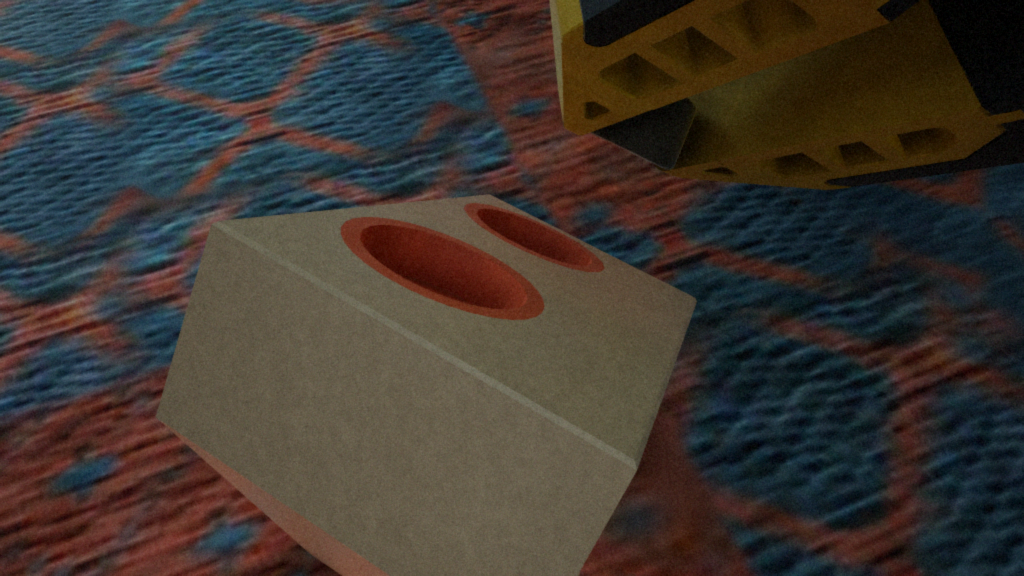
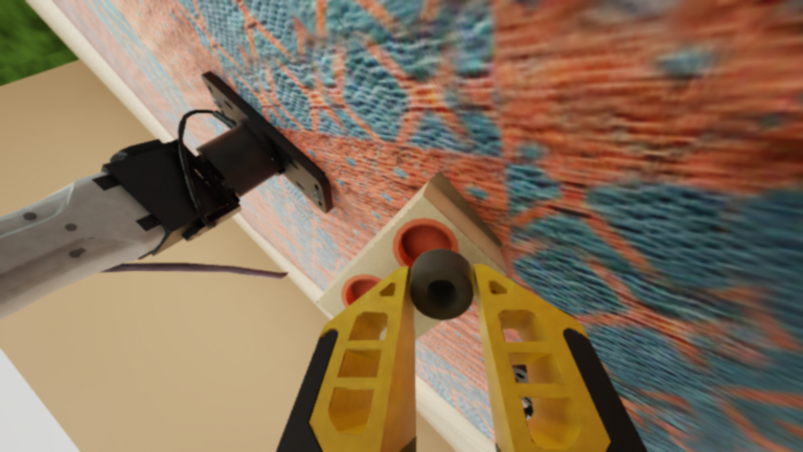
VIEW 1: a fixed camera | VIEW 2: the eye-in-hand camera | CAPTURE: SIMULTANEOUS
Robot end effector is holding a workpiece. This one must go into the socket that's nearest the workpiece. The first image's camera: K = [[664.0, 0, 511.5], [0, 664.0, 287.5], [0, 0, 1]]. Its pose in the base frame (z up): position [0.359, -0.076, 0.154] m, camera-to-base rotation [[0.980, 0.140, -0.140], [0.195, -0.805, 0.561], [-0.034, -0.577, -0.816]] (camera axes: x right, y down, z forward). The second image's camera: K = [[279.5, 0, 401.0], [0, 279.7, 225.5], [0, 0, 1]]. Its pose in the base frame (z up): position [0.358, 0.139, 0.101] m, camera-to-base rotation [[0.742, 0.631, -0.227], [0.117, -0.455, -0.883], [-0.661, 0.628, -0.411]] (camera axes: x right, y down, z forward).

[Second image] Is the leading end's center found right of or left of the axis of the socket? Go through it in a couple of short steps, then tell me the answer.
Leading end at (441, 275), socket at (424, 249)
Gap along the axis ≈ 23.9 mm
Pushed straight in, it lands at (443, 249)
Its miss has a component of 18.8 px right
Scale that way ≈ 2.06 px/mm
Offset = 18.8 / 2.06 = 9.1 mm
Answer: Right

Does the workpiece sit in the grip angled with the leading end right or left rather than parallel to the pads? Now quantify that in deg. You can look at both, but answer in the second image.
0°

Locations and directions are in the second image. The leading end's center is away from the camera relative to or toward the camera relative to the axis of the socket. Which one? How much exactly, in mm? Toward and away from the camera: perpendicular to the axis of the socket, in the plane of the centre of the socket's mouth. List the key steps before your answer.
The second image: leading end at (441, 275), socket at (424, 249)
The first image: leading end at (616, 145), socket at (534, 236)
Let g be the gap along the axis, d the offset away from the second image's camera, and s the offset to the right in the second image
s ≈ 9.1 mm
In the second image it looks 8.9 mm out along the axis: 0.46 g + 0.89 d - 0.06 s = 8.9
In the first image it looks 24.4 mm out along the axis: 0.98 g - 0.19 d + 0.08 s = 24.4
Solving: g = 23.8 mm, d = -1.7 mm
Answer: Toward, 1.7 mm

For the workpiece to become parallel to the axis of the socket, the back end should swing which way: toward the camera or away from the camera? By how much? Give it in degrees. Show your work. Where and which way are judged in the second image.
If it were straight, the workpiece would be seen about 32° from end-on
It's seen about 30° from end-on
Its back end leans 32 - 30 = 2° toward the camera, so its leading end points away from the camera
Answer: Away, 2°

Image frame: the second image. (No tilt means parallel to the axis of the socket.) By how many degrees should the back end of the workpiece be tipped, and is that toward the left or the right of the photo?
3°, toward the left.

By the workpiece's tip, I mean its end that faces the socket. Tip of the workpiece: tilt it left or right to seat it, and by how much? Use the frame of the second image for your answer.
Right by 3°
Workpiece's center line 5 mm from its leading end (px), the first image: (627, 123)
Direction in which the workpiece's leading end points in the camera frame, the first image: [-0.42, 0.87, 0.24]
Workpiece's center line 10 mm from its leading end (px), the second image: (441, 289)
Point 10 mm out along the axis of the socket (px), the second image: (422, 258)
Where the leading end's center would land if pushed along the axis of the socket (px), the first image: (569, 246)
